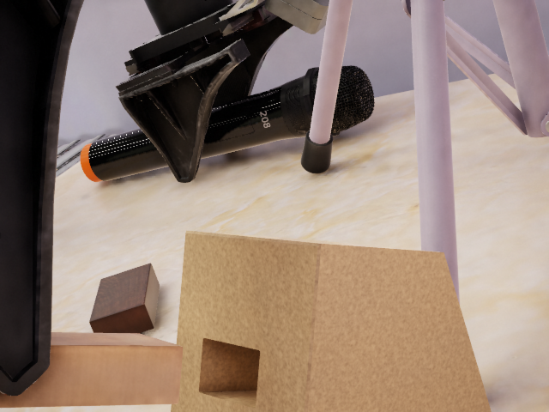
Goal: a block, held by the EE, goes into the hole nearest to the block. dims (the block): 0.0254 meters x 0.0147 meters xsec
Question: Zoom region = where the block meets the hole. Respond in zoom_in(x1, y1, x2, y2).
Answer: zoom_in(20, 72, 360, 412)
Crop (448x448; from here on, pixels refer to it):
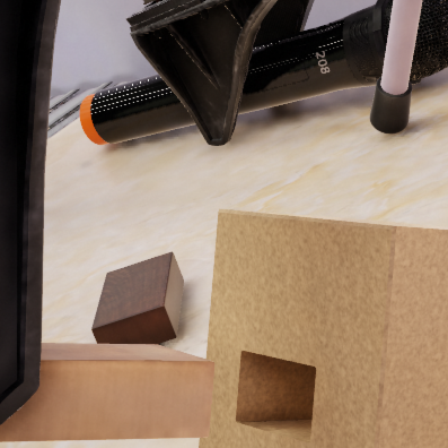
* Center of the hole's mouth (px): [274, 395]
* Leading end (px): [183, 389]
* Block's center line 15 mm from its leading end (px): [113, 389]
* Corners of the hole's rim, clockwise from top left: [241, 350], [316, 366], [310, 443], [235, 421]
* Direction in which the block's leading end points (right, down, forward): [0.84, 0.07, 0.53]
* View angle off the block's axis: 63.4°
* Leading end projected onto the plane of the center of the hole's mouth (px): [274, 387]
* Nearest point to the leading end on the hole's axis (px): [183, 397]
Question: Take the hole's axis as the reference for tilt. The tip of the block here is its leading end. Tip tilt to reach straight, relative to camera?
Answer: 6.7° away from the camera.
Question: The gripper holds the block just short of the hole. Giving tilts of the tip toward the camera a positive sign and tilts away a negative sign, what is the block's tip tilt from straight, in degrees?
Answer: +6.7°
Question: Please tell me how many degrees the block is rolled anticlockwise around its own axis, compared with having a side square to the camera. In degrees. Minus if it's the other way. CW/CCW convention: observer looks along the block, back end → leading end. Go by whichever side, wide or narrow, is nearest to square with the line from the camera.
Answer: -8.8
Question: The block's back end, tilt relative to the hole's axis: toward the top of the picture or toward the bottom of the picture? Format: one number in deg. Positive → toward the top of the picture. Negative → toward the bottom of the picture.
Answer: 0.8
